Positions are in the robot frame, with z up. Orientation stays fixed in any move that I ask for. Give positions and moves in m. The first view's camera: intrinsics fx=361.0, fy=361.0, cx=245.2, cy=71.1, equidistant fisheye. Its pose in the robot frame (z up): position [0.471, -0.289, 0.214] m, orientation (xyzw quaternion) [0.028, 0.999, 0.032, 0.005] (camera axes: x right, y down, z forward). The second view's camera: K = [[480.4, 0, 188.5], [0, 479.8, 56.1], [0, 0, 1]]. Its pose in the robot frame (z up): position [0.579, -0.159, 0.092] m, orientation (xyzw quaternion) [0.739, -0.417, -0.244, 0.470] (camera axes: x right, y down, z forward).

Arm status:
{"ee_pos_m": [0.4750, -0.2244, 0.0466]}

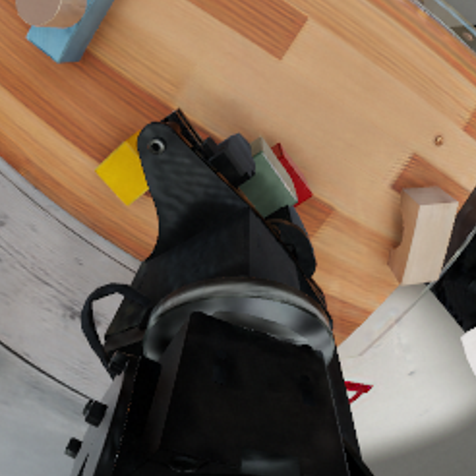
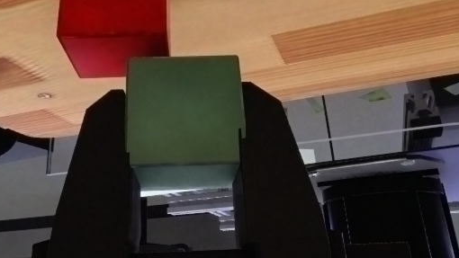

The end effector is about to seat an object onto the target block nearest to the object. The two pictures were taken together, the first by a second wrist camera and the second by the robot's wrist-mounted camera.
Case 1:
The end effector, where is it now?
[0.4750, -0.2244, 0.0466]
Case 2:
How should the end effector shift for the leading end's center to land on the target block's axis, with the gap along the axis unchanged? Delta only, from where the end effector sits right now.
[-0.0122, 0.0144, 0.0000]
